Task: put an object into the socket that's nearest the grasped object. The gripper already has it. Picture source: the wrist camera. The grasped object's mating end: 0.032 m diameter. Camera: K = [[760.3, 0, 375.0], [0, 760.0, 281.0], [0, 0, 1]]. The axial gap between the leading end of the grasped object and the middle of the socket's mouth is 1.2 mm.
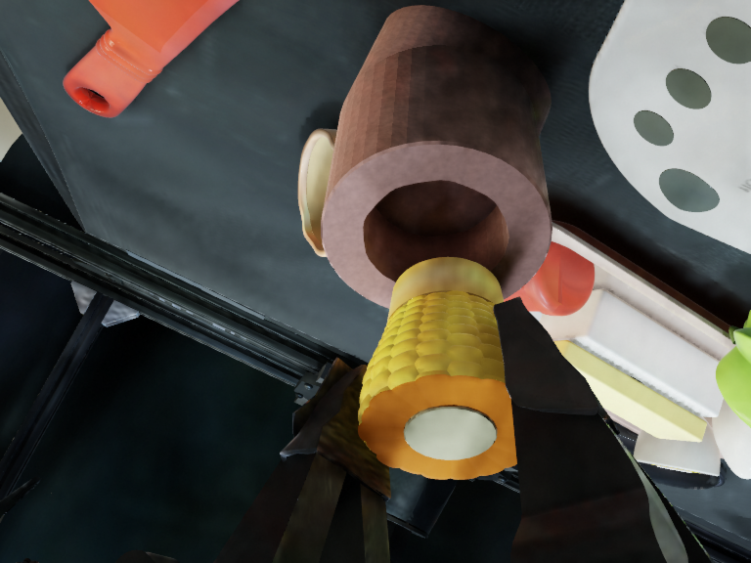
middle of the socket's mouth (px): (434, 239)
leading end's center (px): (446, 295)
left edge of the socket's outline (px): (361, 239)
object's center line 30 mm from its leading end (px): (449, 396)
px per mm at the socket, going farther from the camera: 3.3
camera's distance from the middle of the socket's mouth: 17.3 cm
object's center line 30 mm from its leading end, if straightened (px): (446, 395)
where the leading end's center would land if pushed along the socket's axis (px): (446, 291)
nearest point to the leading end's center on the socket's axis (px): (434, 242)
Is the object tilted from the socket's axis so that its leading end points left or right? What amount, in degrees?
left, 1°
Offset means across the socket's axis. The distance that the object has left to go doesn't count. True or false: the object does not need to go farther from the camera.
True
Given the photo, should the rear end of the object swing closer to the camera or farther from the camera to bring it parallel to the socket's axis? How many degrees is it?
0°
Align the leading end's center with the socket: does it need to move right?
no
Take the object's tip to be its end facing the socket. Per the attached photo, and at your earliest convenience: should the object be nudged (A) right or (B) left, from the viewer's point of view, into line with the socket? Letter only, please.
B
